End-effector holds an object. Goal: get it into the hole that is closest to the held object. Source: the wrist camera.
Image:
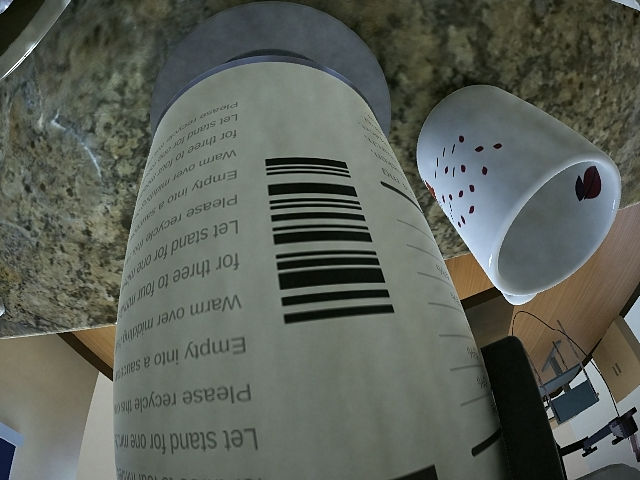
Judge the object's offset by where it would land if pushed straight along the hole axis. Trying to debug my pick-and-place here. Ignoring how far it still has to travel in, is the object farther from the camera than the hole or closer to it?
Closer

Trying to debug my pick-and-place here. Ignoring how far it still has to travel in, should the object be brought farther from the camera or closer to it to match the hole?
Farther

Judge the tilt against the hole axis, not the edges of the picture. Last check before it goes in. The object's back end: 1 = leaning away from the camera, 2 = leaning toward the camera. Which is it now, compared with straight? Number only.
1

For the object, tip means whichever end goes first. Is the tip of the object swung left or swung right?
It's swung left.
